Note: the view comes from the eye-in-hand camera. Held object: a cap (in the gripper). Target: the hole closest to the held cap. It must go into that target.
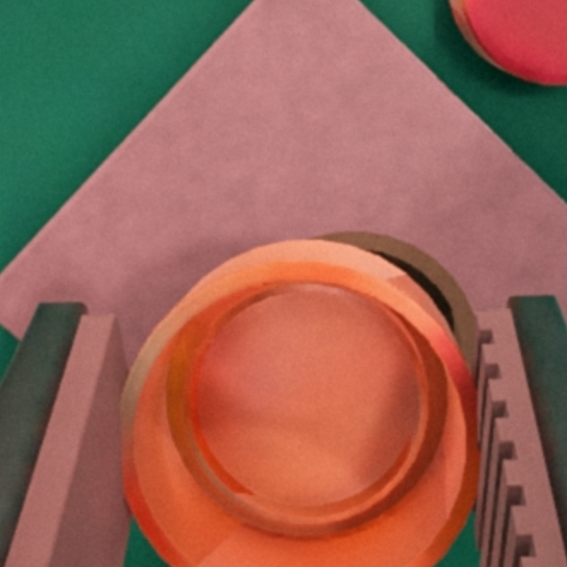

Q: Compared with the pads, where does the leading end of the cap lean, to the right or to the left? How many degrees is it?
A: Left, 1°

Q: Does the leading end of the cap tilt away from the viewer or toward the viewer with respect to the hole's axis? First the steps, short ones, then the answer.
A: Leading end at [307, 393]
10 mm back along its center line: [305, 424]
If it were straight, that would be at [304, 439]
The difference has a component of 15.2 px toward the viewer
At about 9.89 px/mm, that's 15.2 / 9.89 = 1.5 mm
Its tail end leans asin(1.5 / 10) = 9° that way, so its leading end points away from the viewer
Final answer: Away

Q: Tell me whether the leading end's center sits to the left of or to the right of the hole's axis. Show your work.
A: Leading end at [307, 393], hole at [349, 355]
Gap along the axis ≈ 45.7 mm
Pushed straight in, it lands at [313, 261]
Its miss has a component of 35.3 px to the left
Scale that way ≈ 6.66 px/mm
Offset = 35.3 / 6.66 = 5.3 mm
Final answer: Left

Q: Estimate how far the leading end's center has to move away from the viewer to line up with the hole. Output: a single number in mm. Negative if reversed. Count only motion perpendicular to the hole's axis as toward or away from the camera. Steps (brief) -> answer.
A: Leading end at [307, 393], hole at [349, 355]
Gap along the axis ≈ 45.7 mm
Pushed straight in, it lands at [313, 261]
Its miss has a component of 94.5 px toward the viewer
Scale that way ≈ 6.31 px/mm
Offset = 94.5 / 6.31 = 15.0 mm
Final answer: 15.0

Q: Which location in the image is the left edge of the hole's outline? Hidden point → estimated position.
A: [237, 356]

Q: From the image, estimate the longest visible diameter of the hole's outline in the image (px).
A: 224 px

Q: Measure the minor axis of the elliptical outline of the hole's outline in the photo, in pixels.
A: 208 px

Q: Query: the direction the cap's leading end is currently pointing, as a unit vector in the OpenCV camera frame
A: [0.00, -0.06, 1.00]

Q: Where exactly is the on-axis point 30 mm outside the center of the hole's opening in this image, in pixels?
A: [355, 452]
